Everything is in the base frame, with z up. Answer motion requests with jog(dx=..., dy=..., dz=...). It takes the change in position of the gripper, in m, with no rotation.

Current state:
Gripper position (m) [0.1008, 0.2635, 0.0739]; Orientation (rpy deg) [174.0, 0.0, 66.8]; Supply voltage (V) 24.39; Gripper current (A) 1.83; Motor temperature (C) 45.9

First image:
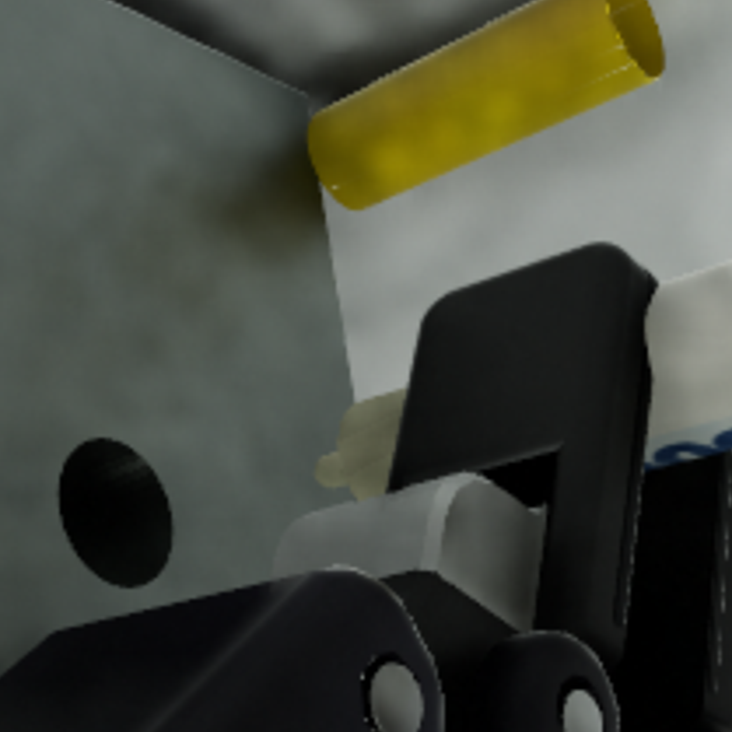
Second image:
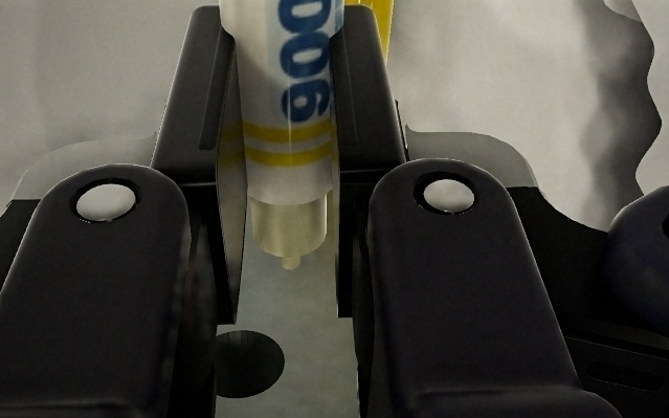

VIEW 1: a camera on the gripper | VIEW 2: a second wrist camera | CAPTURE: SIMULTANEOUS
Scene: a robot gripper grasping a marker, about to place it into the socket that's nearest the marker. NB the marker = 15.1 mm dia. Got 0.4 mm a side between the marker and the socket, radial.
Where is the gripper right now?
[0.1008, 0.2635, 0.0739]
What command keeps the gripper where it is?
jog(dx=0.0000, dy=0.0000, dz=0.0000)
